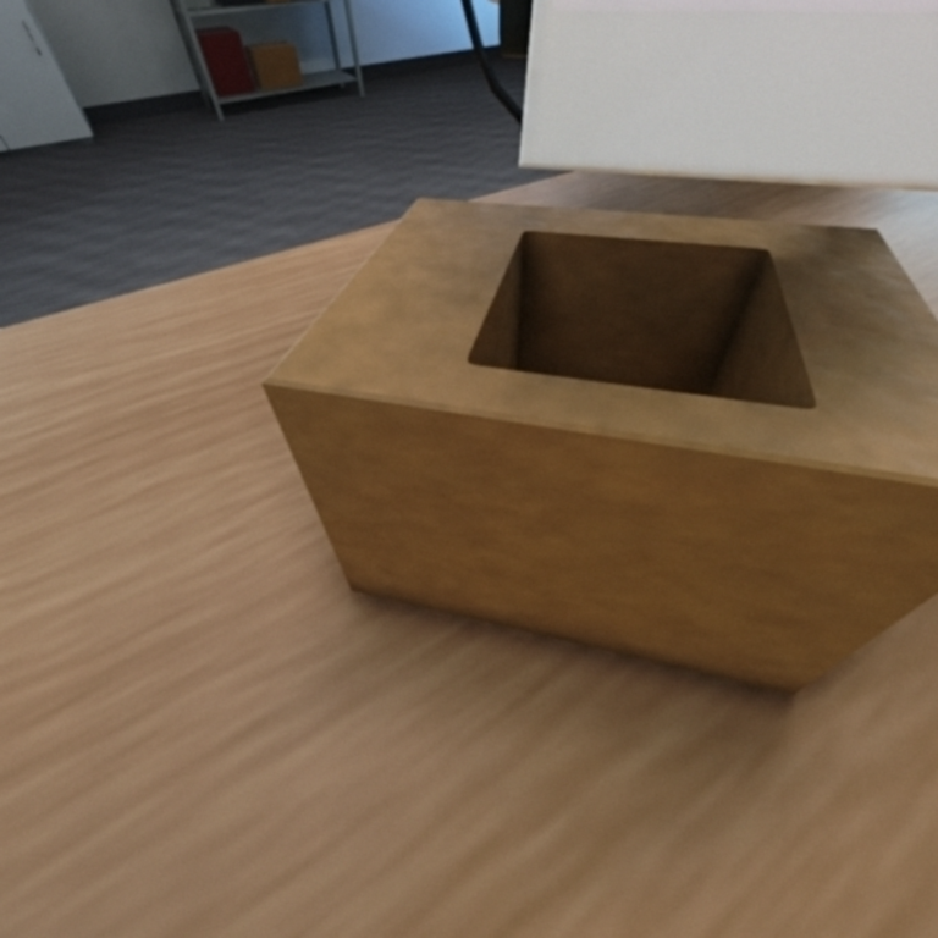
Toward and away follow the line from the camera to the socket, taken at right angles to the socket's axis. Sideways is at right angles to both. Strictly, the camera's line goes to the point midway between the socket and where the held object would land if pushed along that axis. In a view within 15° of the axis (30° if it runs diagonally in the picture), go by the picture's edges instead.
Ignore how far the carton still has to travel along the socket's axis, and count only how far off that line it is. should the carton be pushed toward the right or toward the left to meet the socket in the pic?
toward the left
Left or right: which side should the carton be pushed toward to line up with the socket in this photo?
left
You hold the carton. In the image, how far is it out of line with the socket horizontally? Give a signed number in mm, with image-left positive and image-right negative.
-4.2 mm
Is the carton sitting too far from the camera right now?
Yes
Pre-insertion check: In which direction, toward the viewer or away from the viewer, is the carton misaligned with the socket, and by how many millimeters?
Away from the viewer, 3.0 mm
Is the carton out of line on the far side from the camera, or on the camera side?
On the far side from the camera, 3.0 mm.
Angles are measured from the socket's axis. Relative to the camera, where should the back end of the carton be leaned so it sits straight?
Toward the camera
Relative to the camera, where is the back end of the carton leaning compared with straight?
Away from the camera
